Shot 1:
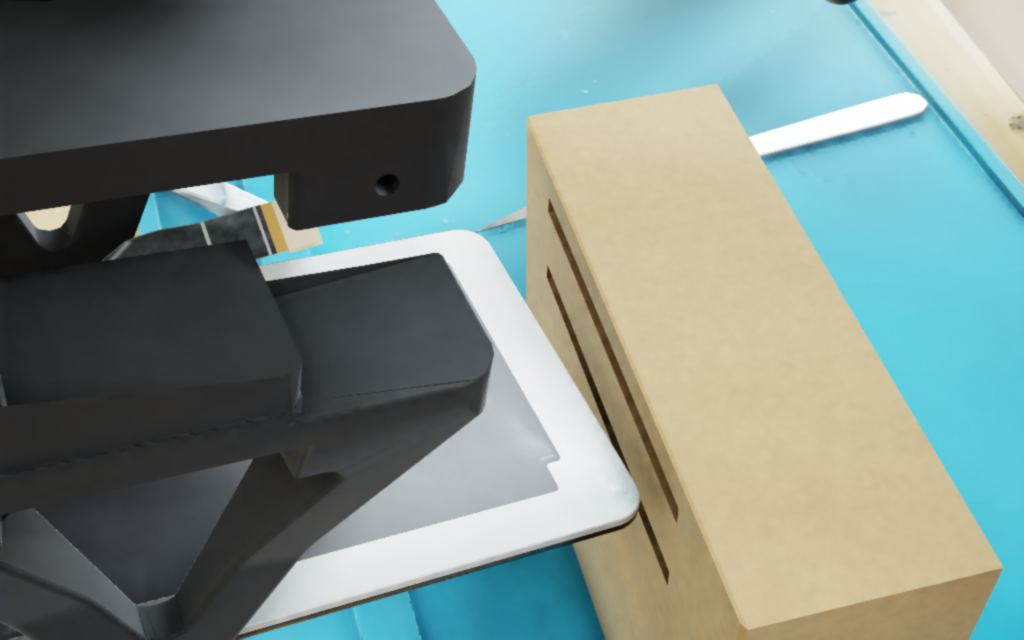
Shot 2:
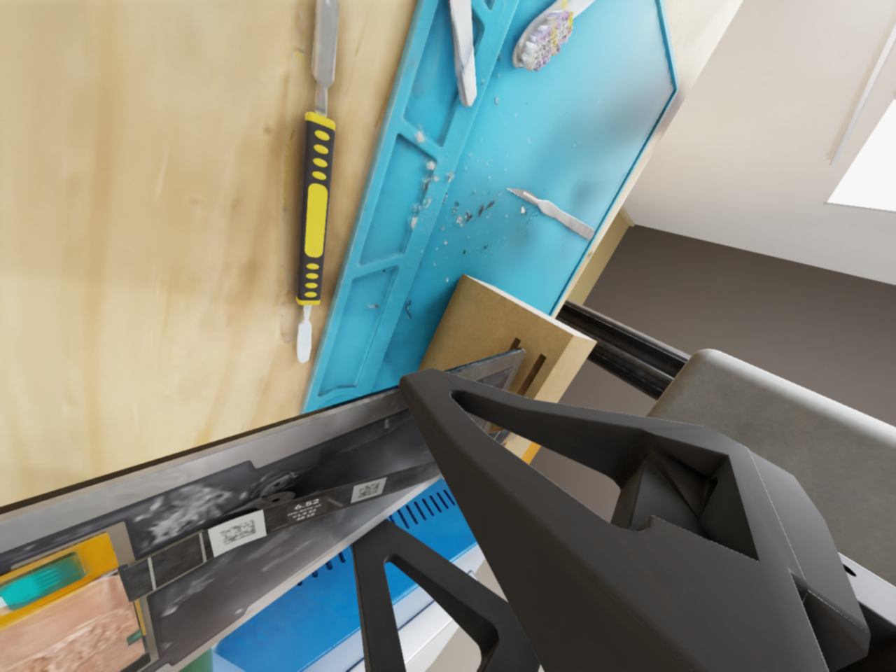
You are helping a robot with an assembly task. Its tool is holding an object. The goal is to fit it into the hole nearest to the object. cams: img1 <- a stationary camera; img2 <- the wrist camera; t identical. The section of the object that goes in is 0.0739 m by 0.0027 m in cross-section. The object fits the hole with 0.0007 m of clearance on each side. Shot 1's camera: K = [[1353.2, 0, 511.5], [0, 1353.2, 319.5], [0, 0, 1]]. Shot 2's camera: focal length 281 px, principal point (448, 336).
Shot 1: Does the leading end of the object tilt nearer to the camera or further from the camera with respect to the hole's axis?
Further

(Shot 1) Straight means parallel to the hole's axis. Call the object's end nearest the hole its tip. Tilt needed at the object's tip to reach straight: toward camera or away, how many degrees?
Toward, 12°

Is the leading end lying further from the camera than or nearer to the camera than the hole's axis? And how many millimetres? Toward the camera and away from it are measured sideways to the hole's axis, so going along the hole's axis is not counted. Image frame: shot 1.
Further, 5.2 mm

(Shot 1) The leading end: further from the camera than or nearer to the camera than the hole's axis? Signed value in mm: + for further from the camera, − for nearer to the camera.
5.2

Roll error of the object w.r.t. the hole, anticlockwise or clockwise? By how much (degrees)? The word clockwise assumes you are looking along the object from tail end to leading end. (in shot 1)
Anticlockwise, 1°

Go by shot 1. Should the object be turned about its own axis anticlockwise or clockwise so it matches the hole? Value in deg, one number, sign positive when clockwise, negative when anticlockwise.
1

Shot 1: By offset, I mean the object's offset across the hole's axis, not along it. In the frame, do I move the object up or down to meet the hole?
up

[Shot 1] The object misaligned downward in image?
Yes

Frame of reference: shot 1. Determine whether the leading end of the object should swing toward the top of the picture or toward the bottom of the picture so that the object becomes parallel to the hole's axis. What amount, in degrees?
Down, 1°

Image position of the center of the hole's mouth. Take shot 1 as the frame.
(606, 344)

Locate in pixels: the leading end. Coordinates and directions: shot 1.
(557, 359)

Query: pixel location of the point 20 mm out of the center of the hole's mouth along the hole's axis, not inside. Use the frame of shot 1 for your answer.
(496, 366)

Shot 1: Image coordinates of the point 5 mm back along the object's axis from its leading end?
(532, 365)

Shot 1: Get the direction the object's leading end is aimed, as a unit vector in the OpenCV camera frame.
[0.91, -0.20, 0.37]

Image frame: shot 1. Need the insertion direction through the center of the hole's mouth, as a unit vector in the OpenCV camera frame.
[0.97, -0.19, 0.17]

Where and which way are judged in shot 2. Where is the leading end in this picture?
(500, 402)

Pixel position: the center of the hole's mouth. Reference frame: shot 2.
(511, 409)

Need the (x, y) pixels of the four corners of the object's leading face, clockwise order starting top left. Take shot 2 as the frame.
(522, 350), (526, 352), (480, 447), (477, 444)

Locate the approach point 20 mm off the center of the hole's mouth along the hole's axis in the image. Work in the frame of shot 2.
(491, 413)

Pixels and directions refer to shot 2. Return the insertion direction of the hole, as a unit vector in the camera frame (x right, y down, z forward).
[0.68, 0.10, 0.72]

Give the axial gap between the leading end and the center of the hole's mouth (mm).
8.1 mm

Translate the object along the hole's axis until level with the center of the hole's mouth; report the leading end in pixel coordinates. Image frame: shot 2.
(507, 401)

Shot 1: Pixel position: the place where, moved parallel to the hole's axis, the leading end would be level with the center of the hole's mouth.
(600, 350)

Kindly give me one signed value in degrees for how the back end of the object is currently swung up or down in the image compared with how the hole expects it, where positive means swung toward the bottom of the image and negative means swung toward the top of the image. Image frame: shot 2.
+12°

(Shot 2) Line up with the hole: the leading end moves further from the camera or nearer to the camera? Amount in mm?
Nearer, 1.3 mm

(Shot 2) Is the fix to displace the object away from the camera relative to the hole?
No
